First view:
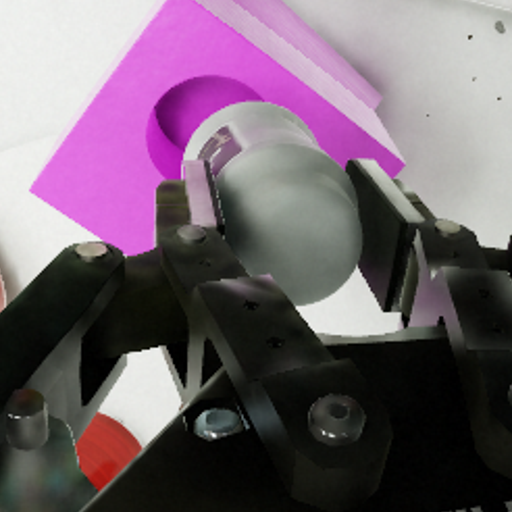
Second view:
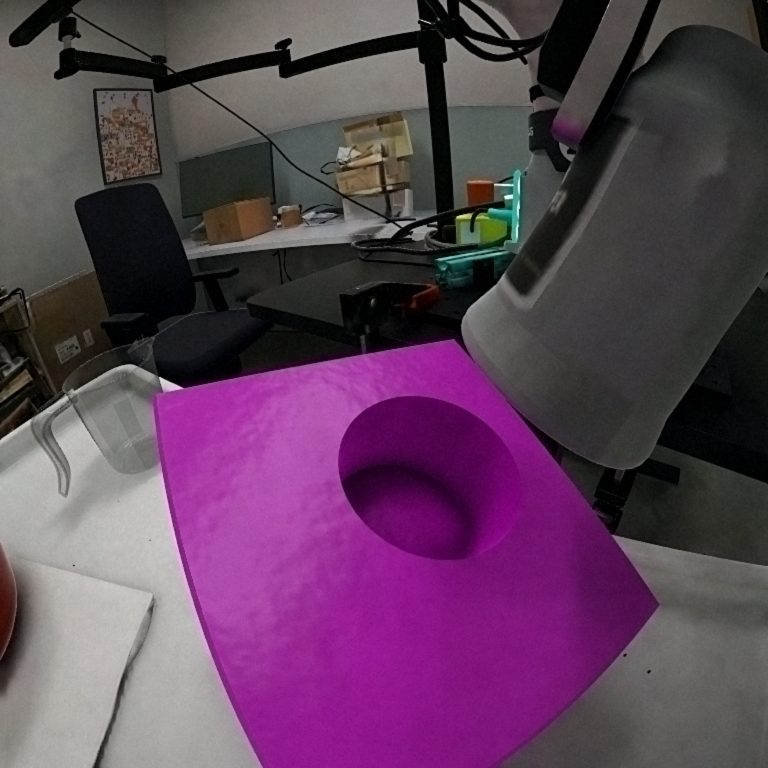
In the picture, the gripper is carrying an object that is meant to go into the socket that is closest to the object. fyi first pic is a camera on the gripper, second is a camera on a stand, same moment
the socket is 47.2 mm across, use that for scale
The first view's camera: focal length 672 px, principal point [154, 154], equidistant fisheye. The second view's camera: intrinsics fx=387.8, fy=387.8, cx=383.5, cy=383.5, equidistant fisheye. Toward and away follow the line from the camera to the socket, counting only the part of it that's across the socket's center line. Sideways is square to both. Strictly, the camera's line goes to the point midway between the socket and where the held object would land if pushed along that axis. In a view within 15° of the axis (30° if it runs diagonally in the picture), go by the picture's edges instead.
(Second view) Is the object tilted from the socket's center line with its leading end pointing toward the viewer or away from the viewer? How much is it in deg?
Toward, 12 degrees
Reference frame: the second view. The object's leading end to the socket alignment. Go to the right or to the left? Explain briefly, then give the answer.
Leading end at [558, 383], socket at [435, 467]
Gap along the axis ≈ 34.7 mm
Pushed straight in, it lands at [485, 480]
Its miss has a component of 48.6 px to the right
Scale that way ≈ 4.03 px/mm
Offset = 48.6 / 4.03 = 12.1 mm
=> Left
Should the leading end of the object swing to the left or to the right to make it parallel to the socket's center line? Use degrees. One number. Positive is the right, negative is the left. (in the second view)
4
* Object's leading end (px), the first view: [251, 170]
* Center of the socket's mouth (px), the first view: [211, 138]
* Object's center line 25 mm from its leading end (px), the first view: [266, 192]
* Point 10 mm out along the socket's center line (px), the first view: [211, 149]
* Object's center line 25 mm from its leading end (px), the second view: [634, 273]
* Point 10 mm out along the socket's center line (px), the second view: [450, 443]
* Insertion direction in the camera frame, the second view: [-0.22, 0.70, 0.68]
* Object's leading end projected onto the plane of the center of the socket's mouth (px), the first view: [247, 129]
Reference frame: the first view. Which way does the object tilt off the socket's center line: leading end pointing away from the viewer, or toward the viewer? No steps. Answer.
Away
